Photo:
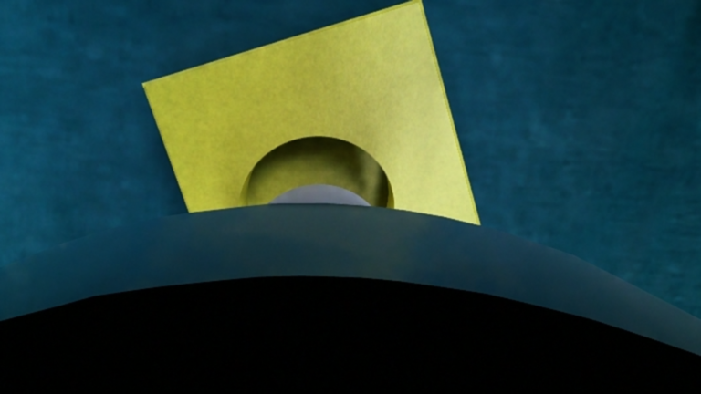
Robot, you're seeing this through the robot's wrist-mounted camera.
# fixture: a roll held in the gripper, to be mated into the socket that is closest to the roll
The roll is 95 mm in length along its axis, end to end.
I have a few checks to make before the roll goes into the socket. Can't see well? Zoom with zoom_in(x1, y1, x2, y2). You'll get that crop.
zoom_in(150, 54, 490, 394)
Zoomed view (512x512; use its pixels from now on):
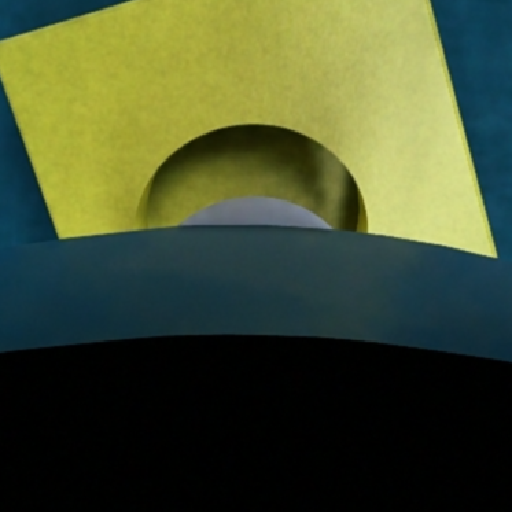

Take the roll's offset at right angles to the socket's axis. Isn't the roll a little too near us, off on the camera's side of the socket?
No

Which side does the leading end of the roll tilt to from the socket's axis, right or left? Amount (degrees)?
0 degrees

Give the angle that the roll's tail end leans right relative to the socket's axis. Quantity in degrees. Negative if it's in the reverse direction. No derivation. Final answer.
0

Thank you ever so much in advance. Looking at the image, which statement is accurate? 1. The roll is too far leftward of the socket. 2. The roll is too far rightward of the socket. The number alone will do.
2

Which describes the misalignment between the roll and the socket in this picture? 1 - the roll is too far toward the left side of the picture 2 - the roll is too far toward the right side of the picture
2

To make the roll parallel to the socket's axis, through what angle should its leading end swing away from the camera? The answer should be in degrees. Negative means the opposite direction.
-7

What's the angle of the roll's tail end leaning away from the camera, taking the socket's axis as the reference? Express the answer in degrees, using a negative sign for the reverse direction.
-7

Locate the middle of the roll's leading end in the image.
(251, 299)

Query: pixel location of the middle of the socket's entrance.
(251, 235)

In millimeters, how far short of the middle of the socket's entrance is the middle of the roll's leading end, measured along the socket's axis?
Can't tell exactly when looking along the axis: about 0 to 10 mm. A side view would settle it.

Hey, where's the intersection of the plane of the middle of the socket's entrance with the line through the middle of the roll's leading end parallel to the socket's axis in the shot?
(252, 290)
